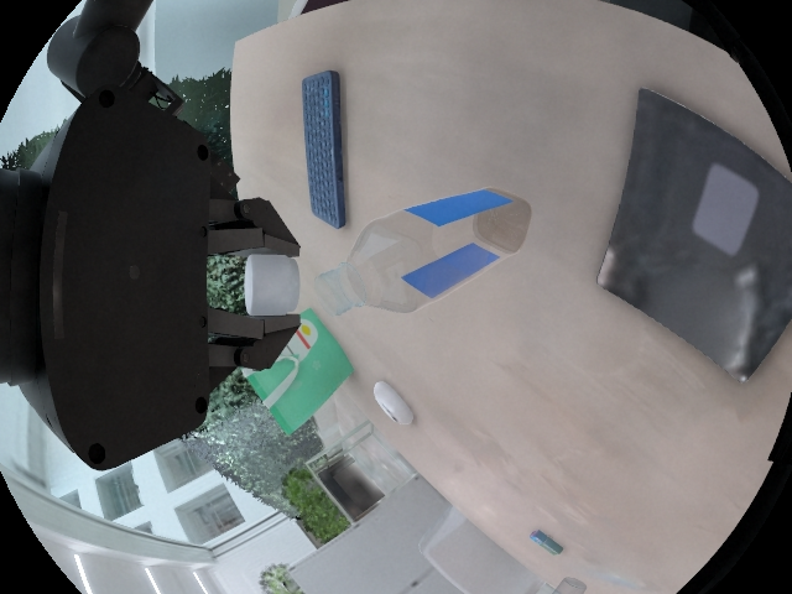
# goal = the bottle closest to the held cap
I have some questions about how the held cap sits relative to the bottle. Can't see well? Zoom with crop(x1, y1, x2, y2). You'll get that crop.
crop(250, 170, 400, 320)
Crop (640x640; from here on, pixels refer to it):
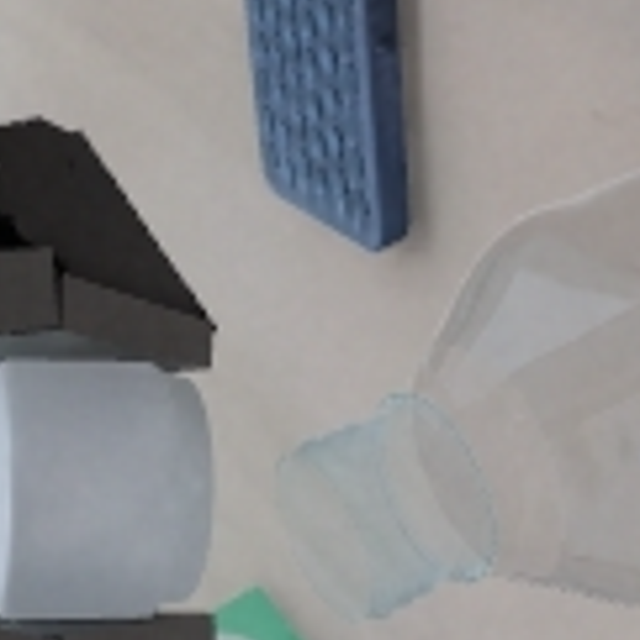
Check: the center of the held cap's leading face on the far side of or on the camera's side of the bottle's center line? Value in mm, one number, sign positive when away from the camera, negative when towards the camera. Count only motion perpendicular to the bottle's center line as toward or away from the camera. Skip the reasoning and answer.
-2.9
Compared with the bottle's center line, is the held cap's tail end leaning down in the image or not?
No
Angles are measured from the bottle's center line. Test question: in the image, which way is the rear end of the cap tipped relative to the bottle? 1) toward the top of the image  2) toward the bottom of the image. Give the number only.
1
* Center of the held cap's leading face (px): (179, 489)
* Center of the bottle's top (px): (334, 533)
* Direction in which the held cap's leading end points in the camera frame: [0.80, -0.01, 0.60]
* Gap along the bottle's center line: 18.3 mm
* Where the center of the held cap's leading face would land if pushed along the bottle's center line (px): (301, 437)
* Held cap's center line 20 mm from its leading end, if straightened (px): (39, 551)
